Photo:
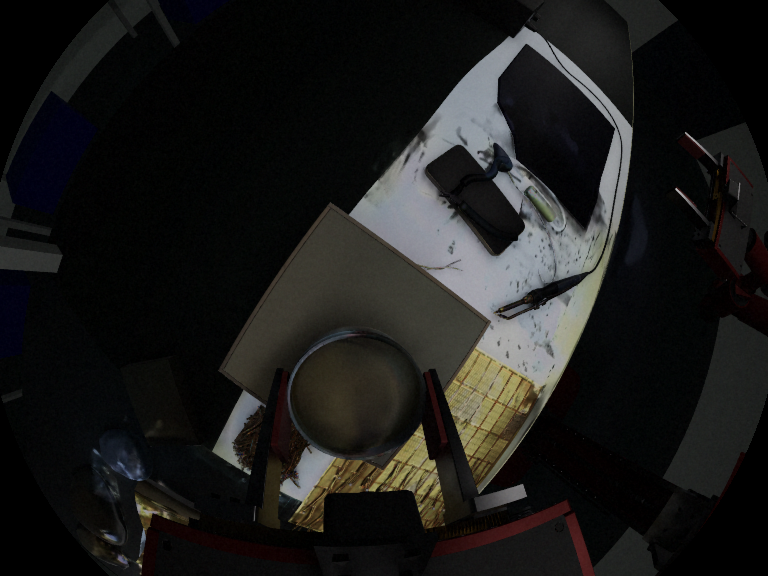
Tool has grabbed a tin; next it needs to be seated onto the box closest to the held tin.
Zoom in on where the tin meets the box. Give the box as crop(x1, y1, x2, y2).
crop(70, 90, 520, 540)
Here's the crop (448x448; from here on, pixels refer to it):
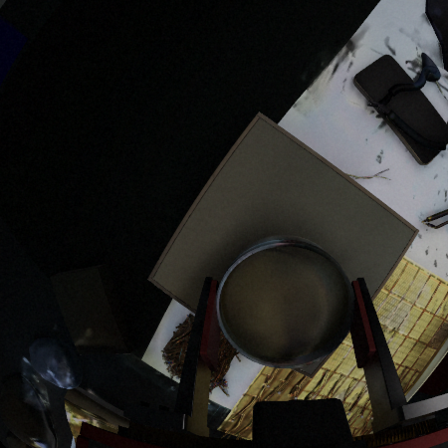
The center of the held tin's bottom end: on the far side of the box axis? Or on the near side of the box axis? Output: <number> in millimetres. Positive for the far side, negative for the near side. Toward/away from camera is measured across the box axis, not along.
+17
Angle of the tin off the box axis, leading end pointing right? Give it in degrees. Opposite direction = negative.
+0.8
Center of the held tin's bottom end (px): [284, 292]
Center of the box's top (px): [285, 259]
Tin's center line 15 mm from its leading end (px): [285, 301]
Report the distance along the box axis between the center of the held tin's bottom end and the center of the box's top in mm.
Can't tell exactly from nearly end-on: about 2 to 20 mm. A look from the side would settle it.
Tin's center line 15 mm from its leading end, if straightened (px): [285, 301]
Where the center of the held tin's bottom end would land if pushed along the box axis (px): [283, 285]
